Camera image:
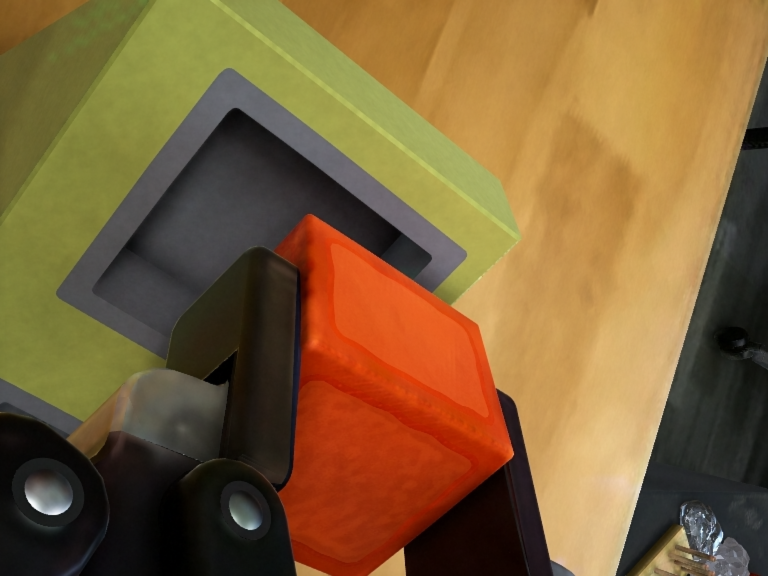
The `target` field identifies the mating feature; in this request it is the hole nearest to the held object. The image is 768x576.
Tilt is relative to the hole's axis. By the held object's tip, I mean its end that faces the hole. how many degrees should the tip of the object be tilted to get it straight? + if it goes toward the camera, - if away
-6°
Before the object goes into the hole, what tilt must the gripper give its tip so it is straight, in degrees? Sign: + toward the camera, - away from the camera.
-6°
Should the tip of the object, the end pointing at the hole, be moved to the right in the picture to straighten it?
Yes
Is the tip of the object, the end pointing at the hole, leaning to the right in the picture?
No
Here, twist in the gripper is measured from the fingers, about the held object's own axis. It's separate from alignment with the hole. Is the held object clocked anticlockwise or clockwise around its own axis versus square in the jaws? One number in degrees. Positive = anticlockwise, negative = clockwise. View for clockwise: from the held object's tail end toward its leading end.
2
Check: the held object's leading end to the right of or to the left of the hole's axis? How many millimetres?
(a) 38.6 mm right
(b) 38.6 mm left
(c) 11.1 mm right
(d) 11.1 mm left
c
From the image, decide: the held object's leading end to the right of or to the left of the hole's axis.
Right
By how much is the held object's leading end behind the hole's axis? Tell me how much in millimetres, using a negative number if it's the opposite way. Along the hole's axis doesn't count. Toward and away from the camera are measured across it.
7.8
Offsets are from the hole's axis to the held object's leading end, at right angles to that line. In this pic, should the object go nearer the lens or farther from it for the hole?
Nearer
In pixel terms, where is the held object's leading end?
[325, 342]
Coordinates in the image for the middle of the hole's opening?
[263, 273]
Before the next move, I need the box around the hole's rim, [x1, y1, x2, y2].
[87, 104, 439, 407]
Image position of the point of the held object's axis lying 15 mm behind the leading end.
[331, 409]
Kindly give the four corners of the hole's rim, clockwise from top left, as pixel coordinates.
[233, 104], [439, 255], [287, 407], [87, 290]
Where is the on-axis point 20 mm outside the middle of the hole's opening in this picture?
[253, 344]
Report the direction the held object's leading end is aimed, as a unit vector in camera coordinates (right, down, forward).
[-0.11, -0.63, 0.77]
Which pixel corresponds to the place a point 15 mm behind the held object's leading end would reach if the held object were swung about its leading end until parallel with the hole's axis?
[325, 401]
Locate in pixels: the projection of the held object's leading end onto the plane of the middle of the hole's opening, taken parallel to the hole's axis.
[326, 315]
